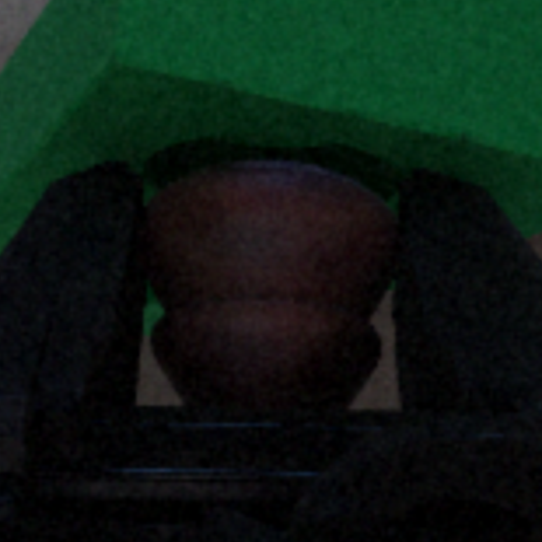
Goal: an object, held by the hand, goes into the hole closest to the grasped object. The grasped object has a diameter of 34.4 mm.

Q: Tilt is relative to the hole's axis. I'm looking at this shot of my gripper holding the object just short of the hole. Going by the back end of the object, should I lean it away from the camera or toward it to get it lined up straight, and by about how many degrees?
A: Away from the camera, 6.1°

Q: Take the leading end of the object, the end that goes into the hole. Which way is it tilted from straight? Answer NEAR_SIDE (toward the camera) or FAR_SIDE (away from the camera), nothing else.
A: FAR_SIDE

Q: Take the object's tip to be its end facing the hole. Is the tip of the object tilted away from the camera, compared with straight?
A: Yes

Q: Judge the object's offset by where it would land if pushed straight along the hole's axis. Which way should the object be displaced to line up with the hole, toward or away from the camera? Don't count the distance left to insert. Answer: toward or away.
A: away

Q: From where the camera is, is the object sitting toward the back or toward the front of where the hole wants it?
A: front

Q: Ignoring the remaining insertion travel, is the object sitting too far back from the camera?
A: No.
